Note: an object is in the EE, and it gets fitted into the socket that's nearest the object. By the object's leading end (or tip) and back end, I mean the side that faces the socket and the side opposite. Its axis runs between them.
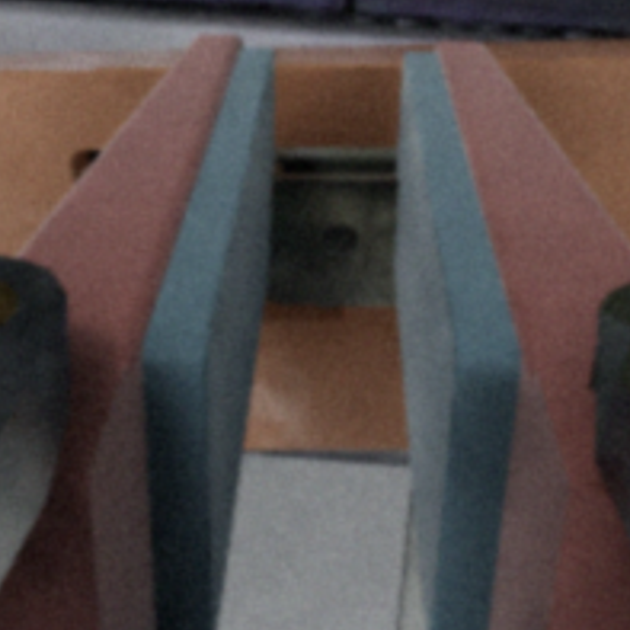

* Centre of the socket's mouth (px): (212, 236)

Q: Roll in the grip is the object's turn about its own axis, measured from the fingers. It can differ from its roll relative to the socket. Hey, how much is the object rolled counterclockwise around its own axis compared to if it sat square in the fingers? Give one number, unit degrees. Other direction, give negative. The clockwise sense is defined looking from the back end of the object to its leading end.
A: 1
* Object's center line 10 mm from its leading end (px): (310, 235)
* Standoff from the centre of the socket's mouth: 2.4 mm
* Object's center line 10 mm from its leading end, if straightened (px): (309, 230)

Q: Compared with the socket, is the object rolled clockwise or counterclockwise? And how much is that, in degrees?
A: Clockwise, 2°

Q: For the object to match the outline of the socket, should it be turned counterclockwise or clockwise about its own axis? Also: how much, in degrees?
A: Counterclockwise, 2°

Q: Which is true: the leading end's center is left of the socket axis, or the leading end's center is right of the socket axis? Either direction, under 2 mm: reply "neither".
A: Right

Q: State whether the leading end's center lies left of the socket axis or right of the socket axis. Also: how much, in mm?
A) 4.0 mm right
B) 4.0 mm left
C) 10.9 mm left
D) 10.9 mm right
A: D
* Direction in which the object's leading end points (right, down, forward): [0.02, -0.37, 0.93]

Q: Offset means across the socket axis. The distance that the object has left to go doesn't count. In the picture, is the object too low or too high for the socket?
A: It's too high in the picture.
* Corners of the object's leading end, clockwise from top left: (199, 146), (427, 148), (422, 269), (203, 267)
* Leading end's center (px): (312, 208)
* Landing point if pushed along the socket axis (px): (313, 204)

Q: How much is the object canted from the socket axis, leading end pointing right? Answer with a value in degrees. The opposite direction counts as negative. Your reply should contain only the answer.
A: -1
